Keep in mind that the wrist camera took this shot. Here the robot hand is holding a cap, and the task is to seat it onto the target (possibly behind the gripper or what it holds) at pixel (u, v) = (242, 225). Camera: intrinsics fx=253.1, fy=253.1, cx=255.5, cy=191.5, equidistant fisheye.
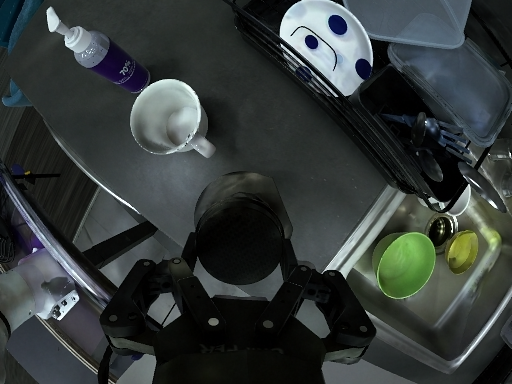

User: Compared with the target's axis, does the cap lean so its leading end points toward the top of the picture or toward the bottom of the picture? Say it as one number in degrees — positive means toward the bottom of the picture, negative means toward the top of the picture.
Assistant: -8
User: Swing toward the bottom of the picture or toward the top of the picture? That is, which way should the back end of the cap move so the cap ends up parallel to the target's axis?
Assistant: Up
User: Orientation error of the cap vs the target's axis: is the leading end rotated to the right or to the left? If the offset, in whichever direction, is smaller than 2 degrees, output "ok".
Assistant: Left
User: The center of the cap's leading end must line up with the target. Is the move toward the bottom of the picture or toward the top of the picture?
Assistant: Up
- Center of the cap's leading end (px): [239, 239]
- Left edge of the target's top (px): [210, 224]
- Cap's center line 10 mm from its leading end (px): [239, 245]
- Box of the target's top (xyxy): [210, 193, 274, 255]
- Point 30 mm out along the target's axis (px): [239, 232]
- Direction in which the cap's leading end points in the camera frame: [-0.06, -0.22, 0.97]
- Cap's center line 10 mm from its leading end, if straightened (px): [238, 243]
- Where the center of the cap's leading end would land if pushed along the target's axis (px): [242, 229]
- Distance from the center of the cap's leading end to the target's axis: 3.8 mm
